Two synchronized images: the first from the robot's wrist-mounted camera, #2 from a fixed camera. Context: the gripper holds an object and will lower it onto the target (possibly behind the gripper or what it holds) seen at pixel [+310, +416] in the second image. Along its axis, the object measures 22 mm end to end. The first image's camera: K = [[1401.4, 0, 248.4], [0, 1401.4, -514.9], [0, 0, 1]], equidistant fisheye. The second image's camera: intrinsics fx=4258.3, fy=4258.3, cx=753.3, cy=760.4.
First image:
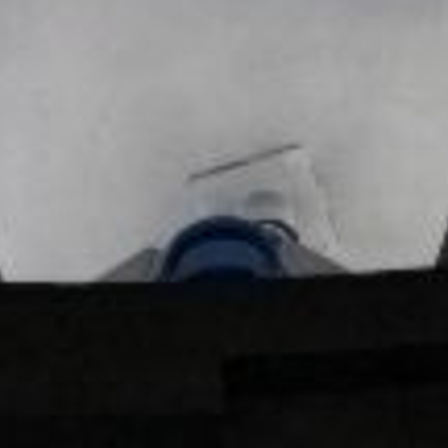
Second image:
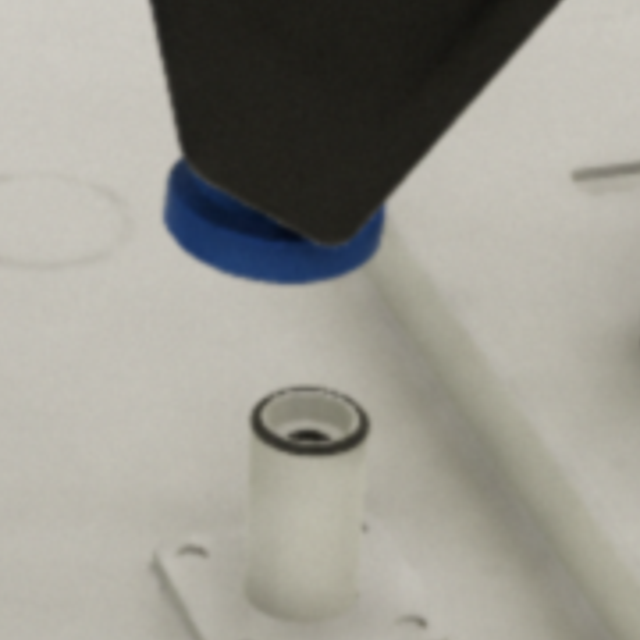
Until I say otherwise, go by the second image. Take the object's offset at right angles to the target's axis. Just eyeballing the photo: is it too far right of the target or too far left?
It's too far left.
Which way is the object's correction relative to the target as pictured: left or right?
Right
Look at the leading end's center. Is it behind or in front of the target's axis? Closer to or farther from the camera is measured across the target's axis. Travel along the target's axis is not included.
In front
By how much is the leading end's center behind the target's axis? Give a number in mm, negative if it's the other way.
-6.2
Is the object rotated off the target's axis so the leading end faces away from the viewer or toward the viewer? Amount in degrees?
Toward, 1°
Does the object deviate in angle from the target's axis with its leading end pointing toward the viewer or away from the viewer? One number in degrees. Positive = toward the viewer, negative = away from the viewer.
1
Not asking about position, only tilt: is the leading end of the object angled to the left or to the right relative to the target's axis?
Left
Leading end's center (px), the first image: [222, 269]
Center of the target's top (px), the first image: [268, 249]
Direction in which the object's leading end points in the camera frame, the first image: [-0.04, 0.17, 0.98]
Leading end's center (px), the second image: [271, 231]
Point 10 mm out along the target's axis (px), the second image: [317, 296]
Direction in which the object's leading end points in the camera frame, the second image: [-0.16, 0.80, 0.58]
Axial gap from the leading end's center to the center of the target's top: 18.6 mm
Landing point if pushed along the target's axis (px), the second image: [260, 462]
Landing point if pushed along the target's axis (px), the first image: [222, 225]
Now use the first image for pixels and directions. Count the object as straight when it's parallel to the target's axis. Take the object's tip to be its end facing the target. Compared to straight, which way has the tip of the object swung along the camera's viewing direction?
Toward the camera
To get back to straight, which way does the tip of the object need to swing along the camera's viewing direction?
Away from the camera
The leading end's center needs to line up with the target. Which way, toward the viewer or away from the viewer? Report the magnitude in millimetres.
Away, 3.9 mm
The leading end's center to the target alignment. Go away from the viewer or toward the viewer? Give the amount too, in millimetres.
Away, 3.9 mm
